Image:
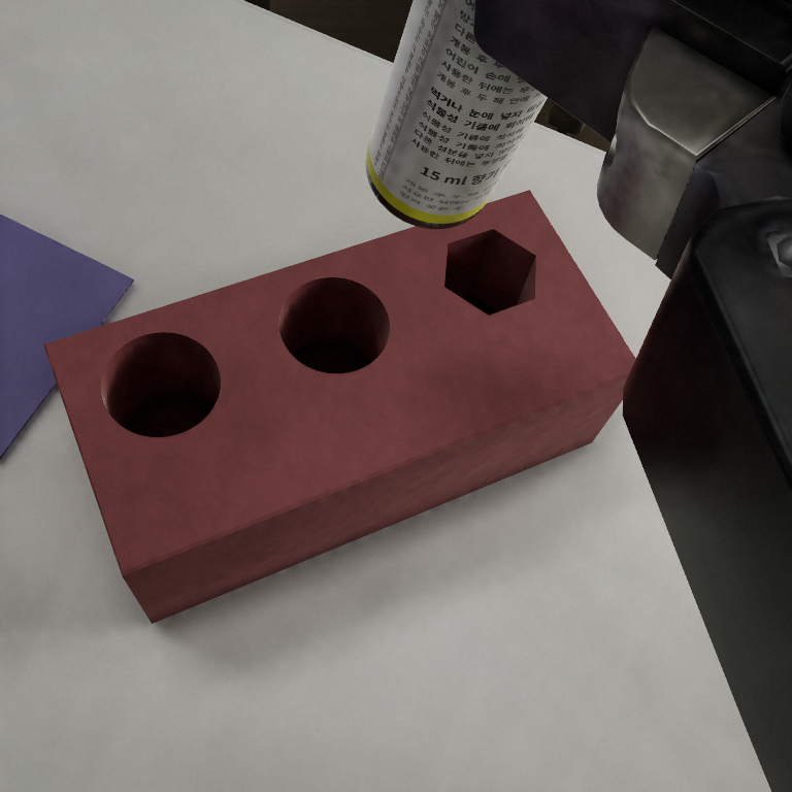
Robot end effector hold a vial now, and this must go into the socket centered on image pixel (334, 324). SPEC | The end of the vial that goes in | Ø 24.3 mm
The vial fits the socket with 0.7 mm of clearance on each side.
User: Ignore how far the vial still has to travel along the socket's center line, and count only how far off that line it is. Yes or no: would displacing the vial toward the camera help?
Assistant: Yes
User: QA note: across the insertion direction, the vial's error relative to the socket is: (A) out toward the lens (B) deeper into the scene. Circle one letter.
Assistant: B
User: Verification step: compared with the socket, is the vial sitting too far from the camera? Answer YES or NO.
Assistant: YES
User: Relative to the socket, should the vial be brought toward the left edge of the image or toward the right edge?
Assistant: It should be brought toward the left edge.
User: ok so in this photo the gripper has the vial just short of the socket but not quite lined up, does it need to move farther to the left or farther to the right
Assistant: farther to the left
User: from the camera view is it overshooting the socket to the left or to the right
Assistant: to the right
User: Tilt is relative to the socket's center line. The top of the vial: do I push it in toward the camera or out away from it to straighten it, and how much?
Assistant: Out away from the camera, 7 degrees
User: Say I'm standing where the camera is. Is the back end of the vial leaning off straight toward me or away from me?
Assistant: Toward
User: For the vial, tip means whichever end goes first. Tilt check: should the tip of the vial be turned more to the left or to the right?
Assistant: right
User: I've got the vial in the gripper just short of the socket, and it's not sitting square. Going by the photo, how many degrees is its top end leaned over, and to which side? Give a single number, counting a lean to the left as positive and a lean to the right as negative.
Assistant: -8°
